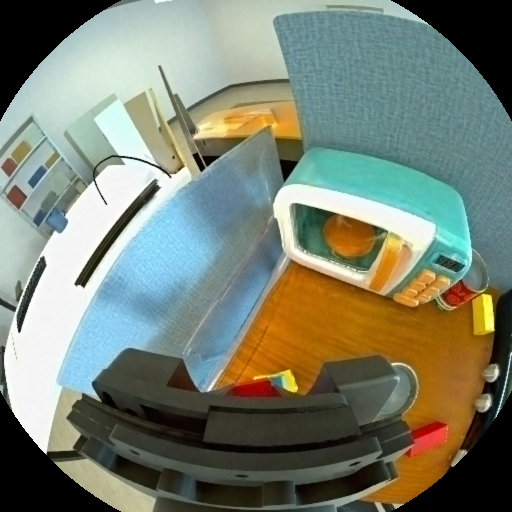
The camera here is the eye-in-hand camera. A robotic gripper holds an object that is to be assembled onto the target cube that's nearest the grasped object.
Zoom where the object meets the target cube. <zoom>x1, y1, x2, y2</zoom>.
<zoom>220, 330, 320, 430</zoom>
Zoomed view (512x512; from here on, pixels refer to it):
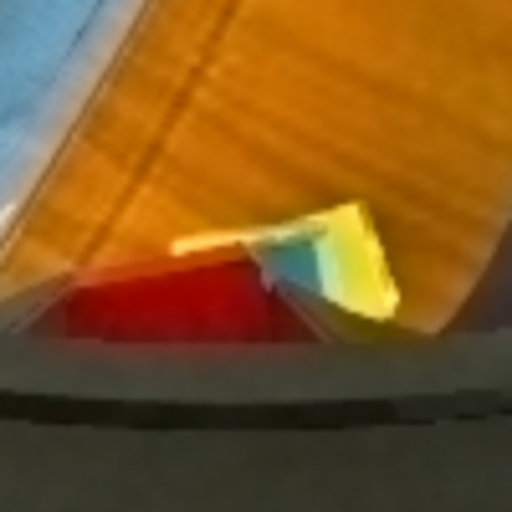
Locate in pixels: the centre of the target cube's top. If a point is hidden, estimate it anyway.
(245, 329)
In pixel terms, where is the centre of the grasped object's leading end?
(175, 339)
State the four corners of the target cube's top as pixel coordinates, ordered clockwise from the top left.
(151, 263), (312, 238), (342, 392), (177, 414)
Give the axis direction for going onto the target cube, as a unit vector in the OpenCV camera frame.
[0.22, 0.50, 0.84]
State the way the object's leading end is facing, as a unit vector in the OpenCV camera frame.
[0.00, 0.49, 0.87]
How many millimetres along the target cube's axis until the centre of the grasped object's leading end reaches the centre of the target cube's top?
Unclear when looking along the axis: about 3 to 23 mm. A side view would settle it.
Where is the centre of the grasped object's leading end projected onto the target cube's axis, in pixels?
(230, 342)
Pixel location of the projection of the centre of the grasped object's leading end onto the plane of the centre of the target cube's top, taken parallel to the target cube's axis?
(193, 326)
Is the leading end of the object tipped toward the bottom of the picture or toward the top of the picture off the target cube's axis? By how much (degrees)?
Can't tell exactly from this view: probably between 6 degrees up and 25 degrees down. I'd look again from closer, or from another side.
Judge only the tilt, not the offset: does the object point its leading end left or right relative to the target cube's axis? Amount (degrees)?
Hard to tell from this view: probably between 26 degrees left and 5 degrees right. I'd look again from closer, or from another side.
